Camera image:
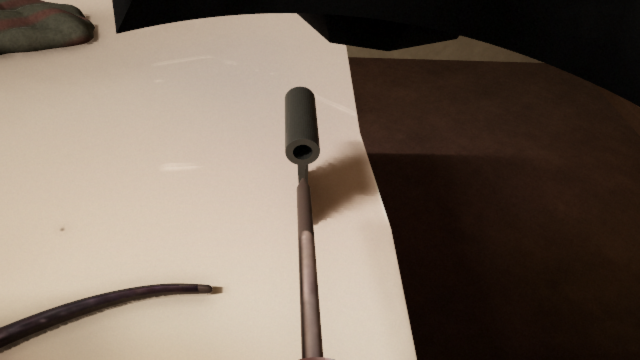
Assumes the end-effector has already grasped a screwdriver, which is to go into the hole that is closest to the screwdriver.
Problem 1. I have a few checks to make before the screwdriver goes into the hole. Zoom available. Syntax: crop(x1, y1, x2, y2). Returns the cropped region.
crop(230, 120, 370, 260)
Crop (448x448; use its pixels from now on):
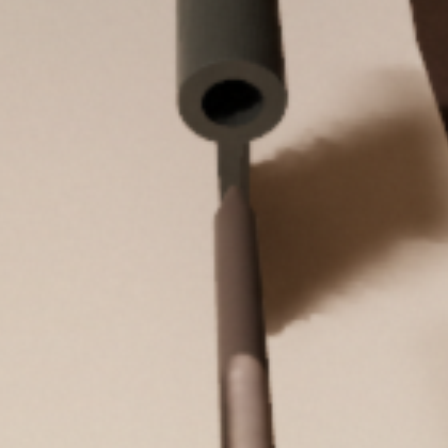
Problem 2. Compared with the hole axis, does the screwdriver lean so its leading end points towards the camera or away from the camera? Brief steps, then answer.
If it were straight, the screwdriver would be seen about 44° from end-on
It's seen about 36° from end-on
Its back end leans 44 - 36 = 8° towards the camera, so its leading end points away from the camera
Final answer: Away
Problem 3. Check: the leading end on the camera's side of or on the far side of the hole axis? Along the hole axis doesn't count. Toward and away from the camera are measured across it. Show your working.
Leading end at (233, 189), hole at (232, 103)
Gap along the axis ≈ 24.5 mm
Pushed straight in, it lands at (228, 84)
Its miss has a component of 19.5 px towards the camera
Scale that way ≈ 4.72 px/mm
Offset = 19.5 / 4.72 = 4.1 mm
Final answer: Camera's side
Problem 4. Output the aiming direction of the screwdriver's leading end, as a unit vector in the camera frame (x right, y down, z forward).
[-0.06, -0.59, 0.81]
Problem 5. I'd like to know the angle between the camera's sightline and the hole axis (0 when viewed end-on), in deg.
41°
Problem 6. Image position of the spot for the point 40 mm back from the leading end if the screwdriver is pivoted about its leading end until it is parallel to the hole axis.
(244, 407)
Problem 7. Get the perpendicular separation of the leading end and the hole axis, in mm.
4.2 mm
